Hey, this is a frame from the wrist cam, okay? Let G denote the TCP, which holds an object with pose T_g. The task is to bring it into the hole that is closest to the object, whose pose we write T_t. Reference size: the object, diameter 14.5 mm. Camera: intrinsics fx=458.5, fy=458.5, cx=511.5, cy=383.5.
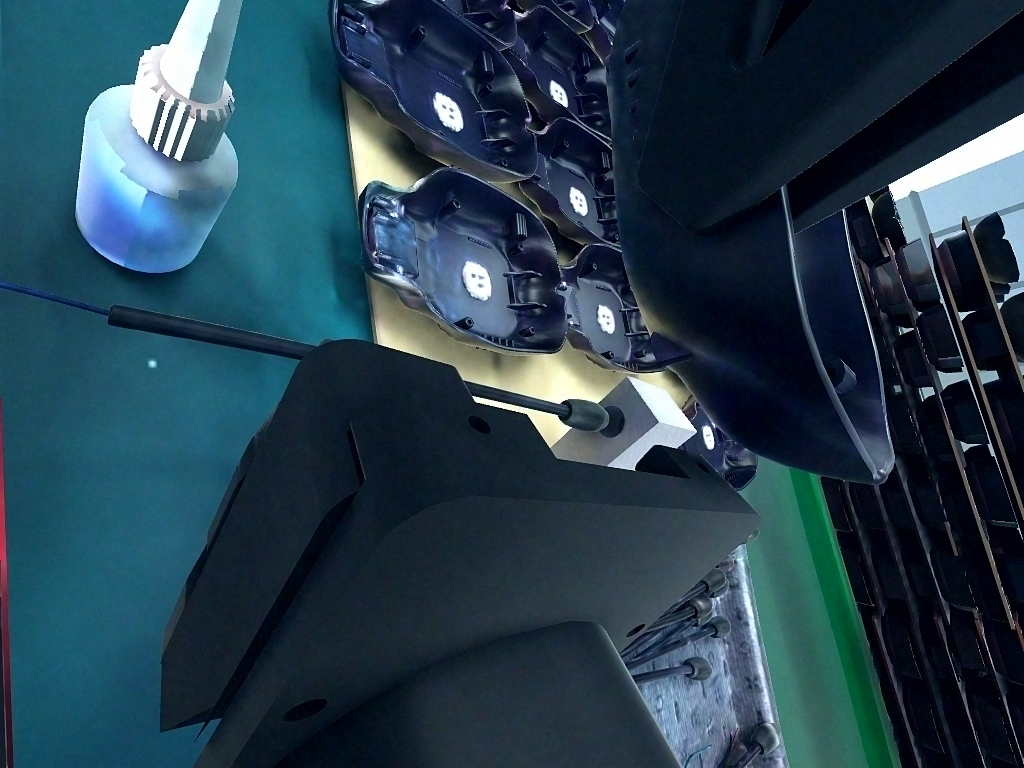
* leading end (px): (601, 419)
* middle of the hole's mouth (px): (610, 421)
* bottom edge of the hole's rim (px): (607, 437)
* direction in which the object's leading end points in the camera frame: [0.72, 0.18, 0.67]
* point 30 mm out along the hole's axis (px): (571, 412)
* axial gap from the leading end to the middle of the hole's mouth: 2 mm
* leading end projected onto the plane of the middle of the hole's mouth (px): (603, 419)
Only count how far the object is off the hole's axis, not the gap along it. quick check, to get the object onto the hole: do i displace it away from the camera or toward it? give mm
toward the camera, 4 mm
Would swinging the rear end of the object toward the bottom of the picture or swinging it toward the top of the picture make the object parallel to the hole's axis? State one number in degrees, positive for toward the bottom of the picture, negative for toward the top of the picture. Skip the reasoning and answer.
-1
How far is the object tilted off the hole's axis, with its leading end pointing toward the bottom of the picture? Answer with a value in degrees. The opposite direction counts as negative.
-1
